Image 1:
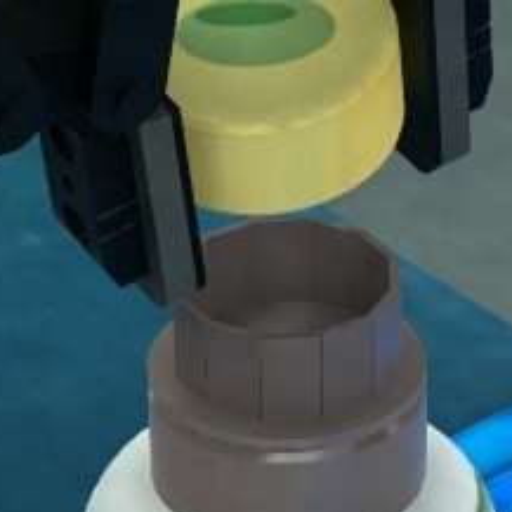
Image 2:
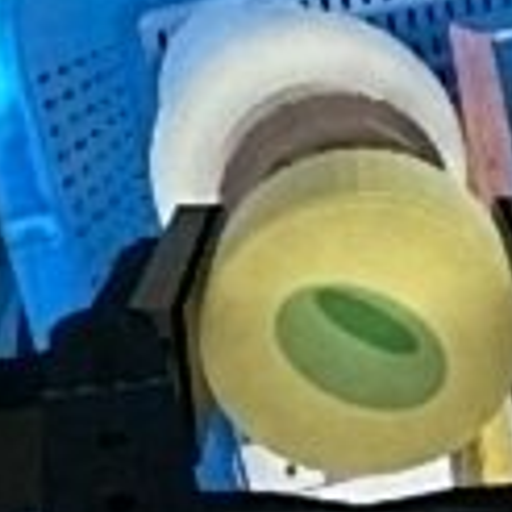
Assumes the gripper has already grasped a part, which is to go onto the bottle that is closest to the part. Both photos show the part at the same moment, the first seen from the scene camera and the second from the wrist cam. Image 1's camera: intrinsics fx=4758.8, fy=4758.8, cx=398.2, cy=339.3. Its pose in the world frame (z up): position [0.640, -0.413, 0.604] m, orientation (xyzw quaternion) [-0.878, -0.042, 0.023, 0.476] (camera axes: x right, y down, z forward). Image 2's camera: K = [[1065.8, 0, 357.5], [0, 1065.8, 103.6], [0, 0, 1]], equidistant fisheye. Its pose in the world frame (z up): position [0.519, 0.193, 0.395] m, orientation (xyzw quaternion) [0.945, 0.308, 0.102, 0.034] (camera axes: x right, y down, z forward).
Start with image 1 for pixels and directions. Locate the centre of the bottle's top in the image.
[286, 276]

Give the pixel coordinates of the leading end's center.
[265, 123]

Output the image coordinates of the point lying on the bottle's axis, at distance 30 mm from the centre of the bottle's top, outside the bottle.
[284, 99]

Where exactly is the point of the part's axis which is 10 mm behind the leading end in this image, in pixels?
[259, 71]

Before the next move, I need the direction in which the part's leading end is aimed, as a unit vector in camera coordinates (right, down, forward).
[0.06, 0.70, 0.71]

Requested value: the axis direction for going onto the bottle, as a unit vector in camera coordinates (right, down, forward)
[0.00, 0.84, 0.54]

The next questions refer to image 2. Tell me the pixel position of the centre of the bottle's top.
[351, 232]

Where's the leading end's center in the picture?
[360, 285]

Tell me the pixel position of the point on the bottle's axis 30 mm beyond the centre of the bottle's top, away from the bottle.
[388, 287]

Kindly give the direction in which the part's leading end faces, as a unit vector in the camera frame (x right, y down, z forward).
[-0.01, -0.28, 0.96]

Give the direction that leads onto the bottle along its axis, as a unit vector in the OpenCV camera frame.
[-0.17, -0.13, 0.98]

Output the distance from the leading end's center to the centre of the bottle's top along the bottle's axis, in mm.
27.3

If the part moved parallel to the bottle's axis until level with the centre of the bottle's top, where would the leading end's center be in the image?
[331, 235]

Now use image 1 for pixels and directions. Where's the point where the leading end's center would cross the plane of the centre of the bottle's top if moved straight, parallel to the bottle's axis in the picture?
[268, 283]

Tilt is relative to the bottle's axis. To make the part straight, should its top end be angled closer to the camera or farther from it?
It should be angled farther from the camera.

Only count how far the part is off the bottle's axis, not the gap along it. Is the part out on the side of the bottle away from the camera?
No

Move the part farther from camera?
Yes

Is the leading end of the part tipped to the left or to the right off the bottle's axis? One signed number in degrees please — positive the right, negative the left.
4

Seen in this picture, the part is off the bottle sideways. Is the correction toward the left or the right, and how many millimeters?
Toward the right, 2.7 mm

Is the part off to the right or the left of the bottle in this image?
The left
